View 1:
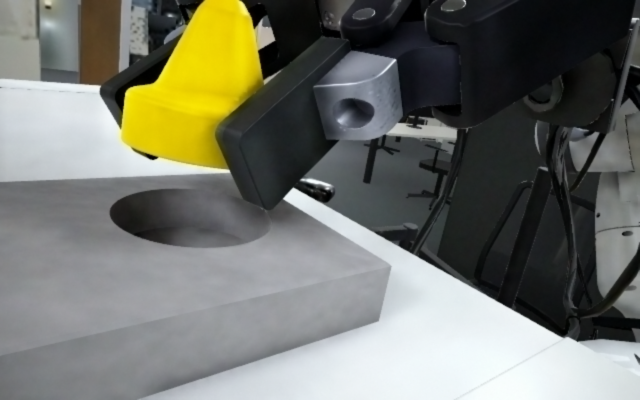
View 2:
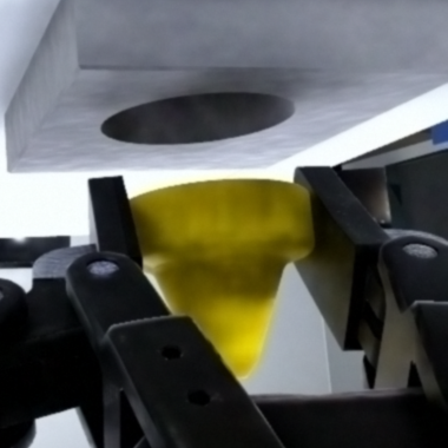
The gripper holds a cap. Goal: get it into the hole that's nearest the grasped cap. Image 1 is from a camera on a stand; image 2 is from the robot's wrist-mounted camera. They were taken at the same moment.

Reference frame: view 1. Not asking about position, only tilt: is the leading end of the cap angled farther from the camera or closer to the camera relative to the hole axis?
Closer
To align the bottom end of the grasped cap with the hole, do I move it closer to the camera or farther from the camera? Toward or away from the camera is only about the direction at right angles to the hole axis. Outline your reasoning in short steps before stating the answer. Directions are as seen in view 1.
View 1: leading end at (204, 150), hole at (194, 214)
View 2: leading end at (212, 203), hole at (196, 121)
Let g be the gap along the axis, d the offset away from view 1's camera, and s the offset to the right in view 1
s ≈ 1.1 mm
In view 1 it looks 15.7 mm out along the axis: 0.93 g + 0.36 d = 15.7
In view 2 it looks 1.7 mm across the axis (right is positive): -0.65 d + 0.76 s = 1.7
Solving: g = 17.4 mm, d = -1.3 mm
Answer: Farther
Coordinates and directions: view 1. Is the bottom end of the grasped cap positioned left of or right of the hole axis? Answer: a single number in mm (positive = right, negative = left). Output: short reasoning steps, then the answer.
Leading end at (204, 150), hole at (194, 214)
Gap along the axis ≈ 17.4 mm
Pushed straight in, it lands at (198, 216)
Its miss has a component of 4.4 px right
Scale that way ≈ 4.04 px/mm
Offset = 4.4 / 4.04 = 1.1 mm
Answer: 1.1
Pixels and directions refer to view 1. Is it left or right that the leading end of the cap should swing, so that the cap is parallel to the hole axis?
Right
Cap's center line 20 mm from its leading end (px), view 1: (217, 66)
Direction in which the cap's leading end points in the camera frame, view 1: [-0.20, 0.95, 0.24]
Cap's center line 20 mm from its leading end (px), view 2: (221, 300)
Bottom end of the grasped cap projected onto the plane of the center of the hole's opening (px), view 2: (204, 121)
